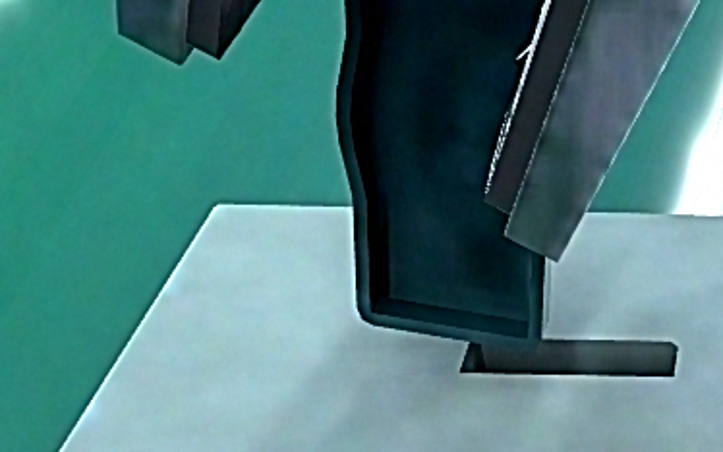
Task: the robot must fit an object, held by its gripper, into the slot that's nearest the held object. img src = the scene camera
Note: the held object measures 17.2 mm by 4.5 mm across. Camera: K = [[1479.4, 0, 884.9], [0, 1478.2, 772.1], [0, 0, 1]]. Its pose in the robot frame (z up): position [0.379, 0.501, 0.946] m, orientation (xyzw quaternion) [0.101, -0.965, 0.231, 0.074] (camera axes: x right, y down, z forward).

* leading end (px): (455, 327)
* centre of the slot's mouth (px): (571, 357)
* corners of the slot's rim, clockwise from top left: (471, 337), (679, 341), (673, 377), (459, 373)
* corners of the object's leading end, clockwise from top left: (370, 301), (549, 331), (540, 353), (357, 322)
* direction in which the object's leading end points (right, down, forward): [-0.19, 0.75, 0.63]
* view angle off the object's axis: 65°
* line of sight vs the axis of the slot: 59°
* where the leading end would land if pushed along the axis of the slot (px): (463, 366)
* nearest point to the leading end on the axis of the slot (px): (565, 318)
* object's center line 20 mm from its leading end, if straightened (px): (407, 87)
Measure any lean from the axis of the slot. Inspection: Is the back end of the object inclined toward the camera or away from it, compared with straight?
The back end is inclined 4° away from the camera.
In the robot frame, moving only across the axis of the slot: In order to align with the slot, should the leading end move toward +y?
no
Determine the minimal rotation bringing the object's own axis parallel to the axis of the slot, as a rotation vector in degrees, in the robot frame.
[-7, 8, 4]
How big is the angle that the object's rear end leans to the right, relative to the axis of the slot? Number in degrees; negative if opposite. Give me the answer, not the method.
11
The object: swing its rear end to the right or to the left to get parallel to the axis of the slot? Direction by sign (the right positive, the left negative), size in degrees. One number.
-11
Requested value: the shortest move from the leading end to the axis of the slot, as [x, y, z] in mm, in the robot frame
[-8.6, -3.3, 0.9]
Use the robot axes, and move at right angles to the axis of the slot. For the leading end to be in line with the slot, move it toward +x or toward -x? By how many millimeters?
-x, 8.6 mm
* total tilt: 11°
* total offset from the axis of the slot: 9.3 mm
